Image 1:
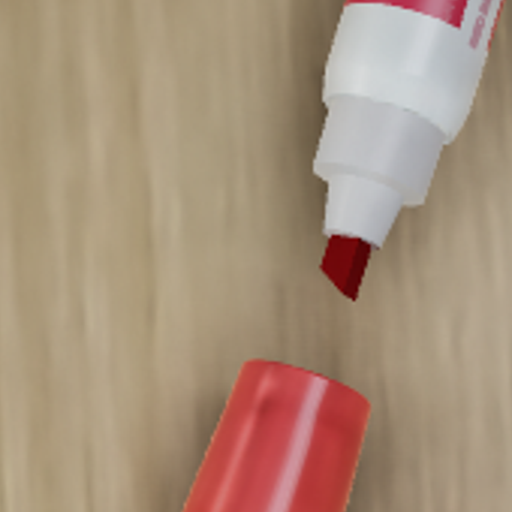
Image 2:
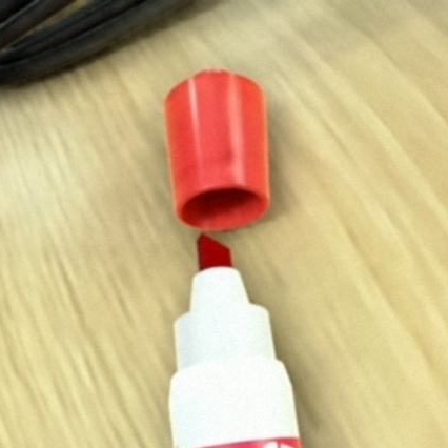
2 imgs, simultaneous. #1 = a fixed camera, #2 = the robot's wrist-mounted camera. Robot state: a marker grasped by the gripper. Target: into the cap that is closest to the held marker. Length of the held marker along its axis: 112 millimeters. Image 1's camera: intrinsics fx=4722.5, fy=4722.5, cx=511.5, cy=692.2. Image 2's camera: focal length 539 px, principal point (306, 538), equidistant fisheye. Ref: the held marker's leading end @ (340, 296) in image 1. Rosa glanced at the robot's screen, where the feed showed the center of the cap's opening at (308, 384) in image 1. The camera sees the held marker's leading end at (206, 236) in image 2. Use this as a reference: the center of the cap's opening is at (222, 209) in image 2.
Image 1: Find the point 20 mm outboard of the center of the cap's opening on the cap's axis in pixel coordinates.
(363, 215)
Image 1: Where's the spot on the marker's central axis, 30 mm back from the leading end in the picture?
(419, 40)
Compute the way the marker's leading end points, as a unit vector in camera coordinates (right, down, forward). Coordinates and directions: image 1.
[-0.28, 0.95, -0.14]
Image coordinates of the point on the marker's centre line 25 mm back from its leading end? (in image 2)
(225, 404)
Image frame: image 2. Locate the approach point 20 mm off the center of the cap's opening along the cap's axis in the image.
(232, 322)
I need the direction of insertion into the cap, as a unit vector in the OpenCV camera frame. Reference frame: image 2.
[-0.11, -0.99, -0.10]
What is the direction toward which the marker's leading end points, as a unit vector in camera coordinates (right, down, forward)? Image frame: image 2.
[-0.13, -0.99, -0.10]
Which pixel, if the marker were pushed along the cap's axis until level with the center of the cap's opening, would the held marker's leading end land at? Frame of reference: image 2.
(203, 186)
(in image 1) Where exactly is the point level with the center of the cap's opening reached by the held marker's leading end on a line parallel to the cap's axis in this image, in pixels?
(315, 372)
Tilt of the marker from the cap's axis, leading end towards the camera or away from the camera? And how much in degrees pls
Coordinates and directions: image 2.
Towards, 0.2°
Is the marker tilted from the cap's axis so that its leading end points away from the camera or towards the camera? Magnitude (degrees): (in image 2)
Towards, 0.2°
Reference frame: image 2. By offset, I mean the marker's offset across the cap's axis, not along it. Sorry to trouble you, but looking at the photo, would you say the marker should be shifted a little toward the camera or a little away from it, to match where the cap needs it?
away
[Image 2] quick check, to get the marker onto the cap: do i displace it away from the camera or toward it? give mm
away from the camera, 7.6 mm
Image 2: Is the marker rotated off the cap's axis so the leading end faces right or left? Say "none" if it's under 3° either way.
none
